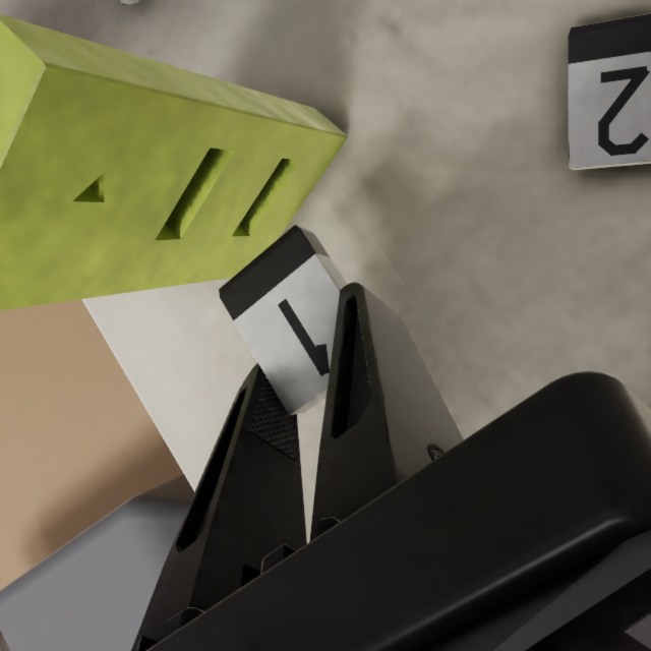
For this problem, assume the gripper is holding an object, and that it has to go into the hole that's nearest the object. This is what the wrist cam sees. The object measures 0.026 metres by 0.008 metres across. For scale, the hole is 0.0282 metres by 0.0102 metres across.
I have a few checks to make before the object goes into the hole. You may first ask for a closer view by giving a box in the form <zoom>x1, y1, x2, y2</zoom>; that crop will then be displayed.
<zoom>100, 20, 470, 390</zoom>
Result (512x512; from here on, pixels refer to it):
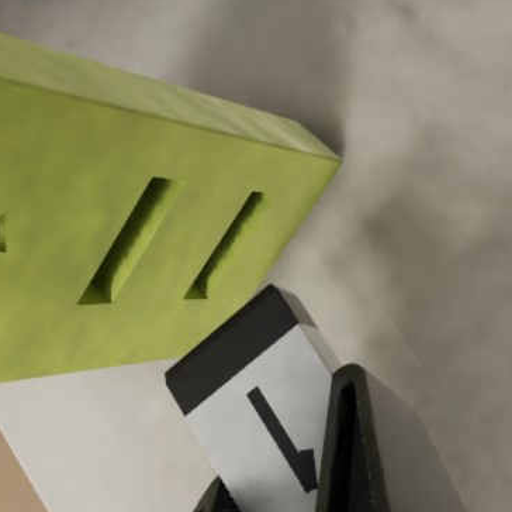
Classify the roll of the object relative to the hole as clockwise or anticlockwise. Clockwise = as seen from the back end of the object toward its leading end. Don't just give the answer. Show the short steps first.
Across its leading end, its midline runs from (172, 375) to (281, 284)
Matched to the hole, that would run from (178, 376) to (275, 282)
So it's rolled about 9° clockwise
Answer: Clockwise
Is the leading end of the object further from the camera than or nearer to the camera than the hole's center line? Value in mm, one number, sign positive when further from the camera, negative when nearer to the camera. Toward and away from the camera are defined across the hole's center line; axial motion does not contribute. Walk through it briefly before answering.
Leading end at (225, 331), hole at (131, 243)
Gap along the axis ≈ 25.9 mm
Pushed straight in, it lands at (127, 235)
Its miss has a component of 8.4 px nearer to the camera
Scale that way ≈ 2.85 px/mm
Offset = 8.4 / 2.85 = 2.9 mm
Answer: -2.9
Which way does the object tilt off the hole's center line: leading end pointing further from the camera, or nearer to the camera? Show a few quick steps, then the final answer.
If it were straight, the object would be seen about 68° from end-on
It's seen about 67° from end-on
Its back end leans 68 - 67 = 1° nearer to the camera, so its leading end points further from the camera
Answer: Further
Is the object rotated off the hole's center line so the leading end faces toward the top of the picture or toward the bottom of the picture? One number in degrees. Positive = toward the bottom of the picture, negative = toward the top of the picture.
-13
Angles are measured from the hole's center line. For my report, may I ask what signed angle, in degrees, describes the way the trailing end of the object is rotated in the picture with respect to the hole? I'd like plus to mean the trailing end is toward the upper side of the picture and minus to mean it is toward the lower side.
-13°
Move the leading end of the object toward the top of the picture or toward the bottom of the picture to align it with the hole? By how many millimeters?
Down, 0.5 mm
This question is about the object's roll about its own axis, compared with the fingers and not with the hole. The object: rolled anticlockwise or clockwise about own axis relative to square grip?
Clockwise
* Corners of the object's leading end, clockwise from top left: (160, 374), (270, 280), (291, 287), (184, 377)
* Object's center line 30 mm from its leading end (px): (316, 477)
